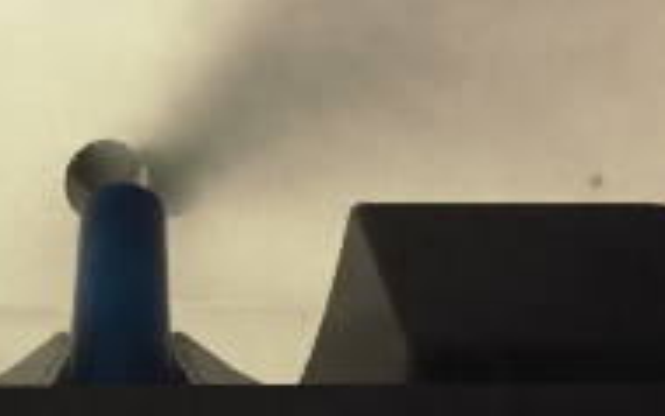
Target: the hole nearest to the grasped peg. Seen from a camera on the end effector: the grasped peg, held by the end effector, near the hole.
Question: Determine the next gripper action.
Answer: Swing the grasped peg's back end 14° towards the camera, pivoting on its leading end. Shift the grasped peg 3.5 mm left and 3.8 mm towards the camera. Then push it straight in.
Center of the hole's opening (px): (104, 182)
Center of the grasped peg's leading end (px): (122, 215)
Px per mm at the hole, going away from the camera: 5.0
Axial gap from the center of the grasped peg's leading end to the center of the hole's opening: 5.3 mm
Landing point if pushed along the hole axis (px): (122, 201)
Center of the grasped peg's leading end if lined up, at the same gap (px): (104, 195)
